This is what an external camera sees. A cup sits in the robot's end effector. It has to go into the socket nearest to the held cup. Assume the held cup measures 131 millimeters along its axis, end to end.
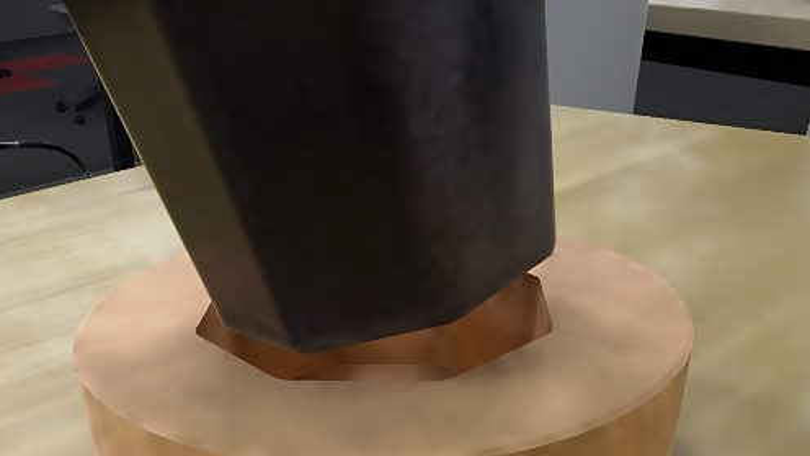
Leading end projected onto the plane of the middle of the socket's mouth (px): [386, 314]
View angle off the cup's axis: 68°
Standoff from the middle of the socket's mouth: 7.8 mm
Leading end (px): [385, 267]
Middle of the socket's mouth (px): [373, 303]
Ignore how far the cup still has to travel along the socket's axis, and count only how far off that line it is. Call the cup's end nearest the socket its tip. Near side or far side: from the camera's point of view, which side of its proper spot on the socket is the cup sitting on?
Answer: Near side
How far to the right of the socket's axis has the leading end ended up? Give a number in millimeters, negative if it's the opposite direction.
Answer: 2.1
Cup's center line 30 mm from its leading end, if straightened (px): [383, 55]
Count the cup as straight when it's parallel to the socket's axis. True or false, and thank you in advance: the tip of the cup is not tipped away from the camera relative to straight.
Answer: False
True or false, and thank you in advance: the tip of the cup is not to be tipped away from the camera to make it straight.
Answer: True
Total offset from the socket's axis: 5.3 mm
